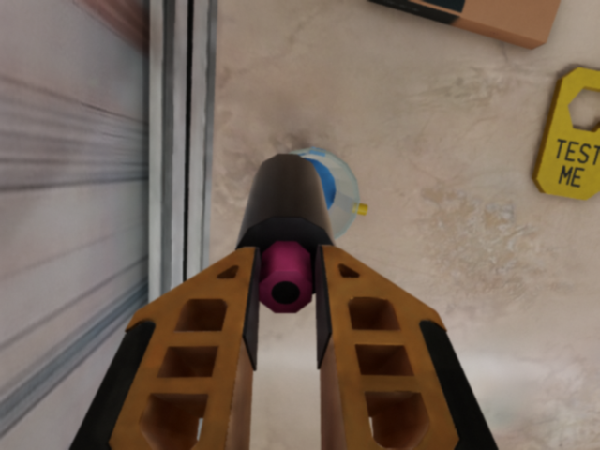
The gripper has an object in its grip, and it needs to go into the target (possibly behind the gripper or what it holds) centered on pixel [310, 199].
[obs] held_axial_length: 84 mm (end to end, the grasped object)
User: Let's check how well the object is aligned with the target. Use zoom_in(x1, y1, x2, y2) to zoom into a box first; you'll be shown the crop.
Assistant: zoom_in(100, 40, 430, 370)
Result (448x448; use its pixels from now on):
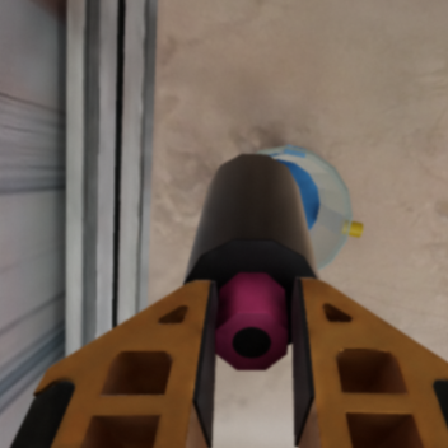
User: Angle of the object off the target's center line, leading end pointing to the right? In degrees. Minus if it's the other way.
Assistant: +1
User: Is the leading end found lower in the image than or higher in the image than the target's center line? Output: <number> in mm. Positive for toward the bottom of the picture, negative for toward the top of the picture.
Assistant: -7
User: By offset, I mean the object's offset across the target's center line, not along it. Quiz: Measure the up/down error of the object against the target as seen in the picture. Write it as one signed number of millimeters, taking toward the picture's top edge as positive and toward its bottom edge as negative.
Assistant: +7 mm
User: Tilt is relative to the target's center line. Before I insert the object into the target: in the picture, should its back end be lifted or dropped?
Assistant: Lifted
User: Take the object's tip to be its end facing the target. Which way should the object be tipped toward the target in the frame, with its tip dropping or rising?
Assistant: dropping
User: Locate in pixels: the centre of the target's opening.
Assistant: (285, 215)
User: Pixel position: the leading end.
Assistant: (253, 197)
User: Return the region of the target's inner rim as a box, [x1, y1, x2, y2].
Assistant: [225, 155, 344, 274]
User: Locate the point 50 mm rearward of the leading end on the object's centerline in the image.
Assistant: (252, 264)
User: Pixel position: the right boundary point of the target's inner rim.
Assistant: (345, 215)
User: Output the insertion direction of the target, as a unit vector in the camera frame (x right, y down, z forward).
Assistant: [-0.04, -0.16, 0.99]
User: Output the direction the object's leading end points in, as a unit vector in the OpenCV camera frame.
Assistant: [-0.03, -0.45, 0.89]
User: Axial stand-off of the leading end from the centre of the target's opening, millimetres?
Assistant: Can't tell exactly from nearly end-on: about 0 to 13 mm. A side view would settle it.
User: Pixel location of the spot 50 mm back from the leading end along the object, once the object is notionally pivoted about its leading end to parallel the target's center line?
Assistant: (254, 207)
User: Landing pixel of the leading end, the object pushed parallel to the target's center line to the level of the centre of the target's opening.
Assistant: (253, 196)
